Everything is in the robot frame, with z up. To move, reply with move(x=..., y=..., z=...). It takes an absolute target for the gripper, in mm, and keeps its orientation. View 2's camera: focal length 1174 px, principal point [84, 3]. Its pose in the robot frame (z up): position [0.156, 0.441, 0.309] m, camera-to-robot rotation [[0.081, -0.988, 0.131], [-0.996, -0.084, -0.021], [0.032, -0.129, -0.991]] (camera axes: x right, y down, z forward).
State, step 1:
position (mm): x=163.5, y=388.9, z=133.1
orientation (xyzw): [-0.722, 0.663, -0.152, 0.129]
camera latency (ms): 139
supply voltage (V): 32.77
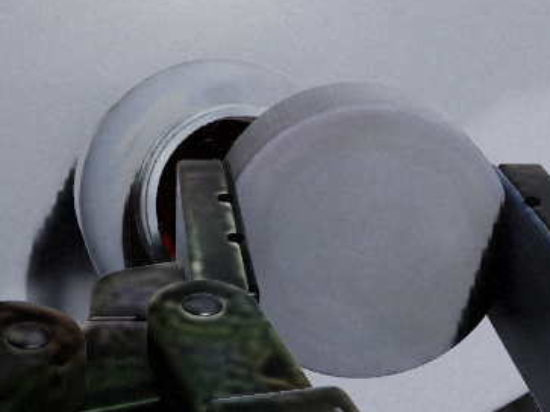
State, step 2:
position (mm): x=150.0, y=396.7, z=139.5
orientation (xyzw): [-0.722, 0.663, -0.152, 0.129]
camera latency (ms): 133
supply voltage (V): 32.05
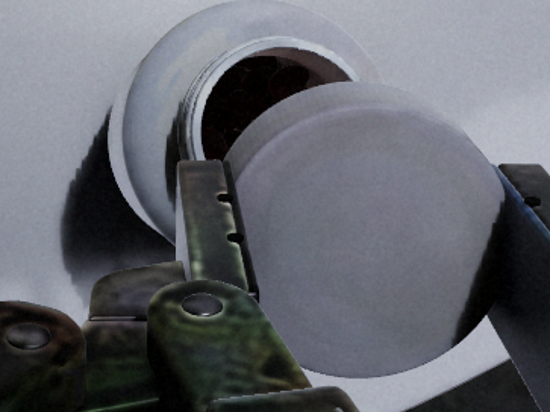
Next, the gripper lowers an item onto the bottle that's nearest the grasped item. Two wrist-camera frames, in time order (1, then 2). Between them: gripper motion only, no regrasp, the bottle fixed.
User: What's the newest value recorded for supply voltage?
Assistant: 32.05 V

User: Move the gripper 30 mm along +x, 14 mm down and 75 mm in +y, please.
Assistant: move(x=180.0, y=471.7, z=125.5)

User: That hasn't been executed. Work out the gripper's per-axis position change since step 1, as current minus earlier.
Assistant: x=-13.5, y=7.8, z=6.4
